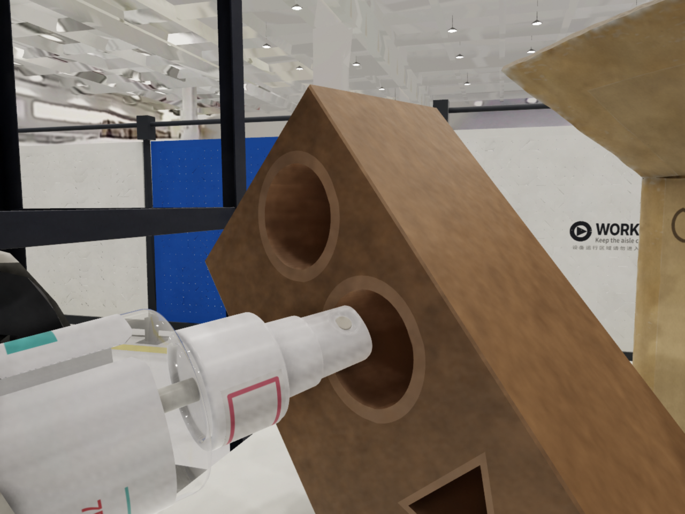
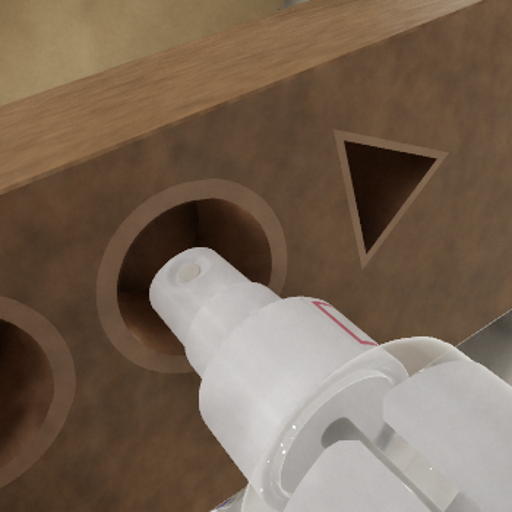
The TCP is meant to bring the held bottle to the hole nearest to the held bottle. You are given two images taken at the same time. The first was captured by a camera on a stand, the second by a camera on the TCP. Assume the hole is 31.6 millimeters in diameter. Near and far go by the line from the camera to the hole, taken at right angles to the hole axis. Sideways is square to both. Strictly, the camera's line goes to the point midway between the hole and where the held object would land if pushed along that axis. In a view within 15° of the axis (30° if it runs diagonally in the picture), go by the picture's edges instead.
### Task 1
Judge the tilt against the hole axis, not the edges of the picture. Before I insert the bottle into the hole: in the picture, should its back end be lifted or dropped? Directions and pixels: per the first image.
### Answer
Lifted
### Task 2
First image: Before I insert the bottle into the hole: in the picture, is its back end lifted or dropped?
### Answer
Dropped
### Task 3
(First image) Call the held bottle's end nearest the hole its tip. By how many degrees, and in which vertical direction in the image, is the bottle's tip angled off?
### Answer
6° up
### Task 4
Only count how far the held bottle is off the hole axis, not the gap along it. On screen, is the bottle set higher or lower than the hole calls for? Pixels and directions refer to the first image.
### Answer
higher
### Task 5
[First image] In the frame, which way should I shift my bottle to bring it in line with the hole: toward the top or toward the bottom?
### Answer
bottom
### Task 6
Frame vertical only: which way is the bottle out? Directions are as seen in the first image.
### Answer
Toward the top
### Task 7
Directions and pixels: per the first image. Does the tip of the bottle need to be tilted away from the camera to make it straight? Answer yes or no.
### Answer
yes
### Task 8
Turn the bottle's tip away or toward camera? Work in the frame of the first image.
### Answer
away
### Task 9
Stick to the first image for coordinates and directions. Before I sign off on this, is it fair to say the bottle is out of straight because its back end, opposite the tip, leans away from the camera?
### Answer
Yes
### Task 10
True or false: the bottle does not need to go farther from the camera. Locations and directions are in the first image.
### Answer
False
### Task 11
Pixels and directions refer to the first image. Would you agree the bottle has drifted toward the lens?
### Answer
Yes
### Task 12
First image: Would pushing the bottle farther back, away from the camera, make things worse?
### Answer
No
